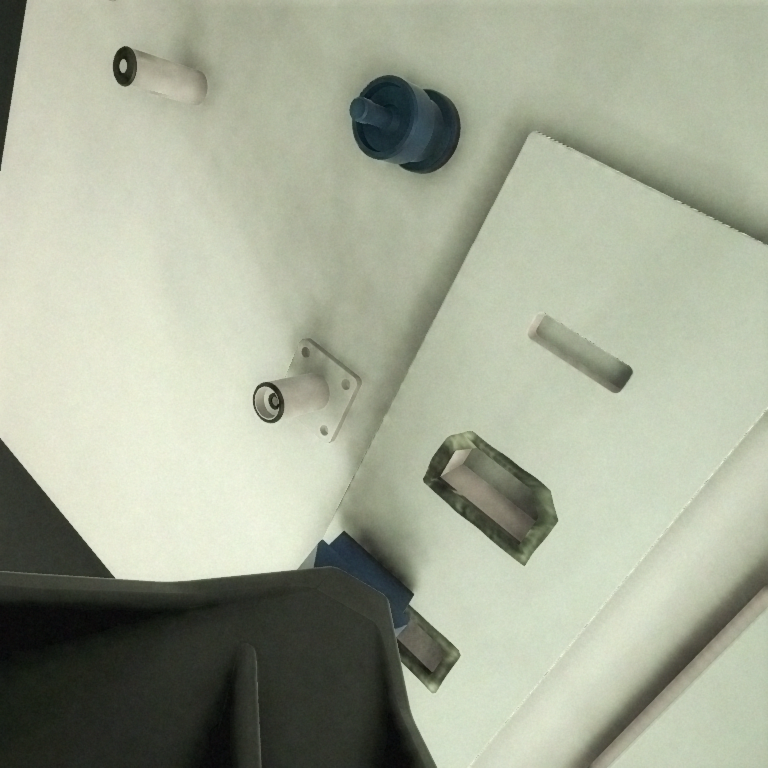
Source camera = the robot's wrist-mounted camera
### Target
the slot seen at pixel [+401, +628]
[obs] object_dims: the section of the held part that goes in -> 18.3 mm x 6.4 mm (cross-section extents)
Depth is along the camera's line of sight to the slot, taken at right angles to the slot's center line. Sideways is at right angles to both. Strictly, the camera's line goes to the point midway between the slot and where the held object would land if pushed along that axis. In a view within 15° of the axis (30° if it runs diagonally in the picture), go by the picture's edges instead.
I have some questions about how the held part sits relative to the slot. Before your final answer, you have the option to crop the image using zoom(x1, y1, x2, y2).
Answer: zoom(180, 380, 540, 740)
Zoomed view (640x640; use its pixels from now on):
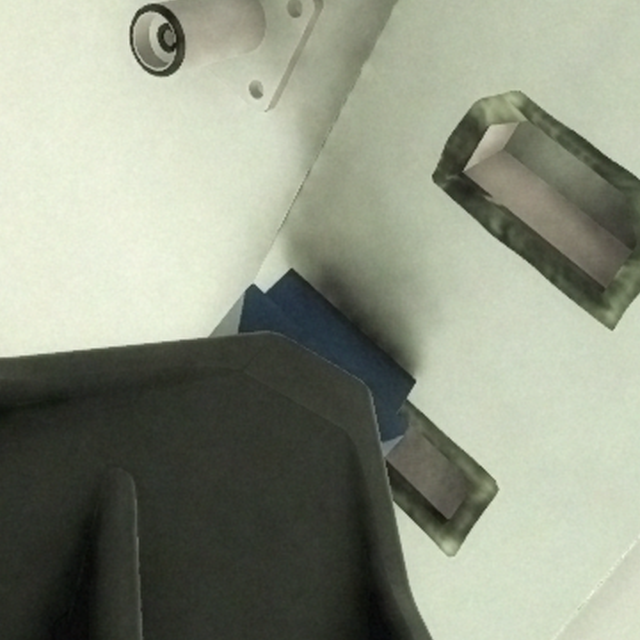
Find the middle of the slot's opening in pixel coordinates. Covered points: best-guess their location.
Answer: (393, 442)
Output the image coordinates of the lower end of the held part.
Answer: (337, 343)
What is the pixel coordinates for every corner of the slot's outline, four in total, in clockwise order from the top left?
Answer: (344, 360), (475, 484), (444, 527), (318, 403)
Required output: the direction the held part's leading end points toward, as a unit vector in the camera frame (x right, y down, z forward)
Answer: [0.31, -0.13, 0.94]
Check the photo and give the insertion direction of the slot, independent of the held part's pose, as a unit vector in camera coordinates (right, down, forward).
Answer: [0.55, -0.15, 0.82]
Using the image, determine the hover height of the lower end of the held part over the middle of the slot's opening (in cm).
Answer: 0.3 cm
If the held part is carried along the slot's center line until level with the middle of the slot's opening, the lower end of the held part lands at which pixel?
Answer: (353, 331)
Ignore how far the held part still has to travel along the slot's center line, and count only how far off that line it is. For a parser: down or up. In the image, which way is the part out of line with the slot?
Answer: up
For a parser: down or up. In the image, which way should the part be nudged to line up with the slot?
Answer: down
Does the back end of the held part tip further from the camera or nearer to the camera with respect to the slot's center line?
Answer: nearer
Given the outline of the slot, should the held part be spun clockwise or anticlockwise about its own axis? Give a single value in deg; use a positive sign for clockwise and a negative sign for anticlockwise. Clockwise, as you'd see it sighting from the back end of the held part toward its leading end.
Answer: -7
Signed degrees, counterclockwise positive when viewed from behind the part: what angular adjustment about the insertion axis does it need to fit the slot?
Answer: +7
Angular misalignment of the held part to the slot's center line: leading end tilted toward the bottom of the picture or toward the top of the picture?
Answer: up
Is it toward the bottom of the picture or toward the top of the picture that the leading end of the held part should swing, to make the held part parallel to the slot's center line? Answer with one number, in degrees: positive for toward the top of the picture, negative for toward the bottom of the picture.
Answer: -9
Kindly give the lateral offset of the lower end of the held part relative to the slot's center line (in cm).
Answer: 1.3 cm
